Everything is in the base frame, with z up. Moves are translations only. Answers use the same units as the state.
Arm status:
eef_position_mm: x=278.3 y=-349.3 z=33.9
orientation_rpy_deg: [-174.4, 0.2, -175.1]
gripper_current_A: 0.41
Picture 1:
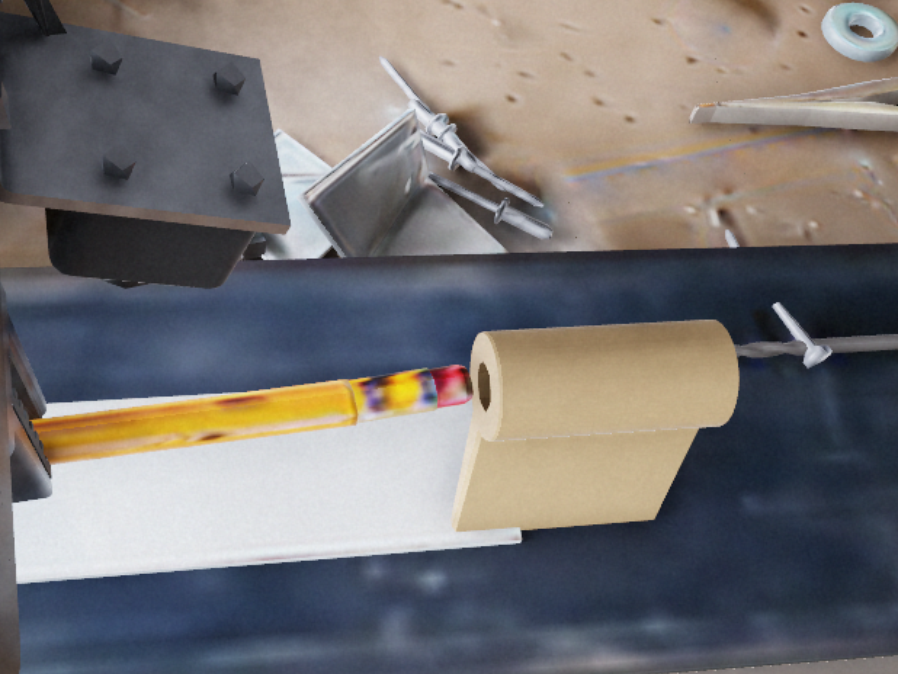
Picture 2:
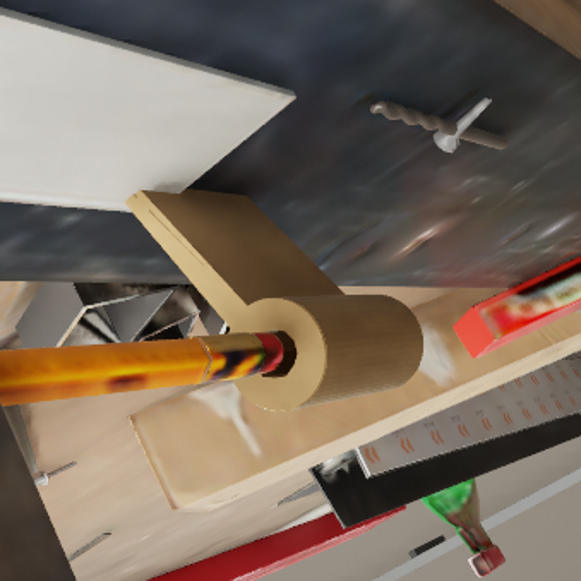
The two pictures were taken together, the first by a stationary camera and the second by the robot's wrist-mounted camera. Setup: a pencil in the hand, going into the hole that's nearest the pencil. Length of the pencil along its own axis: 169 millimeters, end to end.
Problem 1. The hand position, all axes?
x=278.3 y=-349.3 z=33.9

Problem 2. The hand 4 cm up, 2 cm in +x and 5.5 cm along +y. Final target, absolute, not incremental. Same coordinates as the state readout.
x=298.3 y=-294.3 z=73.9

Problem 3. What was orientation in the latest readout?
[-174.4, 0.2, -175.1]
